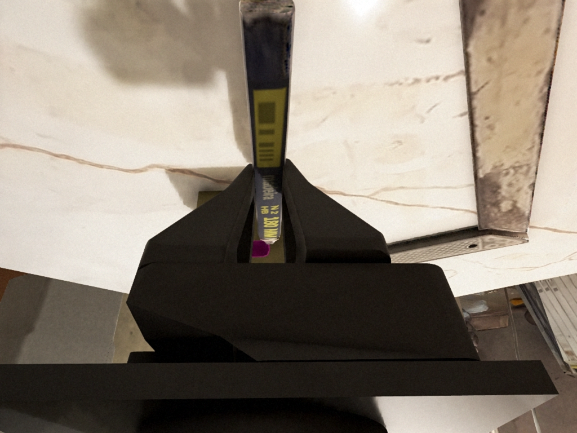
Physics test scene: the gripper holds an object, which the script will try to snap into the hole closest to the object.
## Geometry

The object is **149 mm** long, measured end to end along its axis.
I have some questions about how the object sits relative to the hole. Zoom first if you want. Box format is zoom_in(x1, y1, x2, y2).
zoom_in(220, 180, 320, 280)
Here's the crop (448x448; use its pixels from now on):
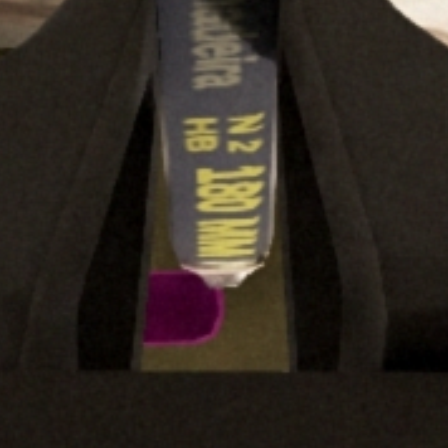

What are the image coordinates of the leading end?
[223, 283]

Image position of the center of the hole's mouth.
[162, 307]

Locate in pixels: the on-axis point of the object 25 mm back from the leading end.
[222, 208]

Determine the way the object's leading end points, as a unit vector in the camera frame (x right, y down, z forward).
[-0.05, 0.45, 0.89]

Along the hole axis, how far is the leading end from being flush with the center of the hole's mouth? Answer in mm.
8.2 mm

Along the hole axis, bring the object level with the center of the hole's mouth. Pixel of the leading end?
[228, 306]

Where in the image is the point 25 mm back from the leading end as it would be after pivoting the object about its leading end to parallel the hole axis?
[206, 200]

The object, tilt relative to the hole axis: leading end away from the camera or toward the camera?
Away

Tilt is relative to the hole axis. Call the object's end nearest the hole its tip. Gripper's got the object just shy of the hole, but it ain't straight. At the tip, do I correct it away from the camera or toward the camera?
Toward

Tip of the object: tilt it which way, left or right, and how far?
4.0° to the right

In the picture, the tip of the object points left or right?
left

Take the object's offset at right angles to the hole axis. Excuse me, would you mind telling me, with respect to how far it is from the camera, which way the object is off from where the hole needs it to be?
Too near the camera

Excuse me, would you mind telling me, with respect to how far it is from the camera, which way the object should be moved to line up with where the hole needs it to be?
Farther from the camera
